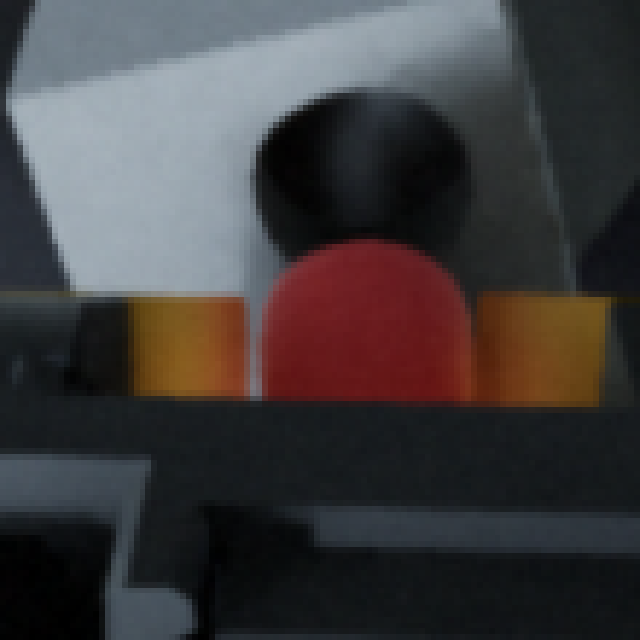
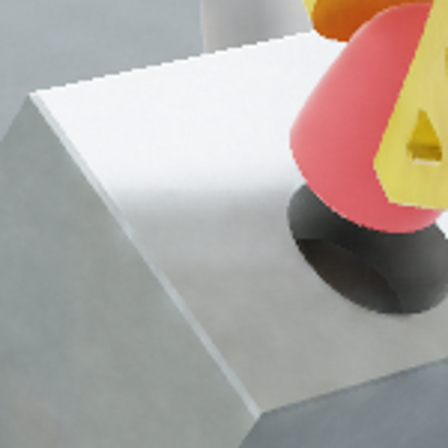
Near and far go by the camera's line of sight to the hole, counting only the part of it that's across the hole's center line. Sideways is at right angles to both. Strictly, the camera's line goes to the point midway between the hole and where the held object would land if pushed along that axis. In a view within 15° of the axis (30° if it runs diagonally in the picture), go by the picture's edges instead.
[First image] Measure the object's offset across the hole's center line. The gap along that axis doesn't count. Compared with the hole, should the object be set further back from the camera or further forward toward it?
Further forward
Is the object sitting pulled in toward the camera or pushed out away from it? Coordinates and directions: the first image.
Pushed out away from the camera, 6.4 mm.
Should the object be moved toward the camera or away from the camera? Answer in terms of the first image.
toward the camera
